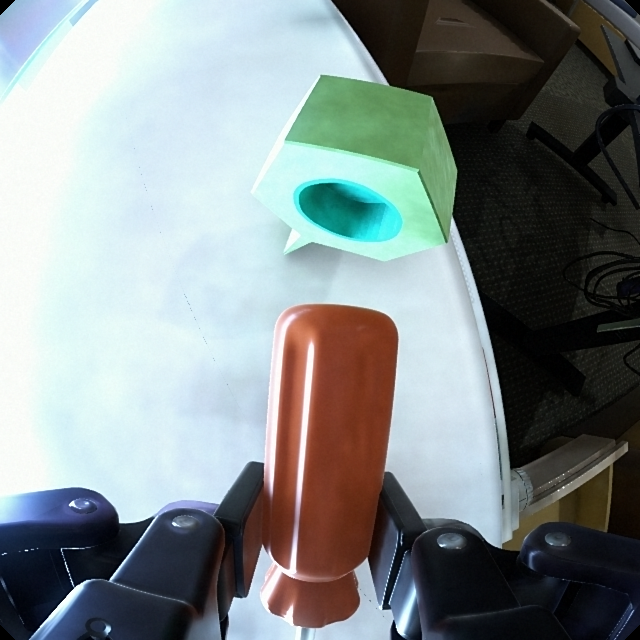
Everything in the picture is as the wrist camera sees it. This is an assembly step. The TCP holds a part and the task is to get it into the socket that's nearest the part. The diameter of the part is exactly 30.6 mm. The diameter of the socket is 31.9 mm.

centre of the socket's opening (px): (346, 214)
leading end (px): (338, 311)
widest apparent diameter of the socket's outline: 103 px
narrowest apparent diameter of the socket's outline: 51 px
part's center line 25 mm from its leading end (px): (329, 412)
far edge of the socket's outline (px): (341, 235)
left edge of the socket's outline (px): (297, 200)
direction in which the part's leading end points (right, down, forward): [0.09, -0.99, 0.12]
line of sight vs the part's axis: 81 degrees
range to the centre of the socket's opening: 9.6 cm
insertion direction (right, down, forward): [0.30, -0.94, 0.16]
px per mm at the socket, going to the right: 3.2
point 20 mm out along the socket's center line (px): (327, 271)
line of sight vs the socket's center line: 60 degrees
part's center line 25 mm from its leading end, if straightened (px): (308, 409)
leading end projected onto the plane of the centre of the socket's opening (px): (370, 204)
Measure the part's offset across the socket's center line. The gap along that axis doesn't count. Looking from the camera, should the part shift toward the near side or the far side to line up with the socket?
Far side
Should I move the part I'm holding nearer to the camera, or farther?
I should move it farther.
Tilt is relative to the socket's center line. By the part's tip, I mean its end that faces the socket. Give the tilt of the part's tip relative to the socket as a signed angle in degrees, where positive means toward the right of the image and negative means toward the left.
-12°
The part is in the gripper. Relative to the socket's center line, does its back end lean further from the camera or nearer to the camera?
further
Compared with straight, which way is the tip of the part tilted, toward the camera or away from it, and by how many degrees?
Toward the camera, 3°
